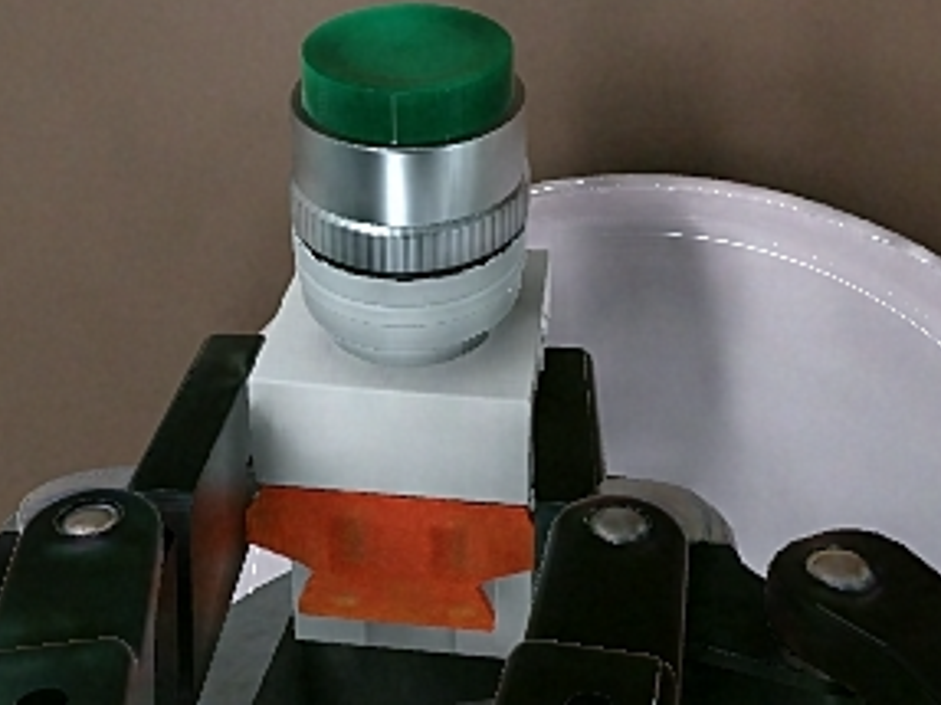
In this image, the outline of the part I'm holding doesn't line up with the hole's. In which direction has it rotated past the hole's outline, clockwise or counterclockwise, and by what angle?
Clockwise, 3°.

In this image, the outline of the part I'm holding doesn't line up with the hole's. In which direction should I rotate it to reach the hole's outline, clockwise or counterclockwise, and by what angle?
Counterclockwise, 3°.

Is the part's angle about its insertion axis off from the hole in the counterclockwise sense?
No.

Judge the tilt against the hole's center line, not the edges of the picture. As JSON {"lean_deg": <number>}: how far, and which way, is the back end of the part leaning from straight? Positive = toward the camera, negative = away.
{"lean_deg": 21}

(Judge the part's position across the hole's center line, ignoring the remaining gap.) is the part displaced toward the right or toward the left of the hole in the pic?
toward the right

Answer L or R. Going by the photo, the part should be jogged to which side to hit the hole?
L

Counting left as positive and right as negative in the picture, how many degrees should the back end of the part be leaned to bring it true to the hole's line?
6°

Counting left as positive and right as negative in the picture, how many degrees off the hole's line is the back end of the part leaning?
-6°

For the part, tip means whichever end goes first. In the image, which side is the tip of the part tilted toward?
Left

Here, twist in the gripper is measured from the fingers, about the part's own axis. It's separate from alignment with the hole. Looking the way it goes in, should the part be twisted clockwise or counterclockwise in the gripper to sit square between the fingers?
It should be twisted counterclockwise in the gripper.

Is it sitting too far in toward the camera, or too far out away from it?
Too far in toward the camera
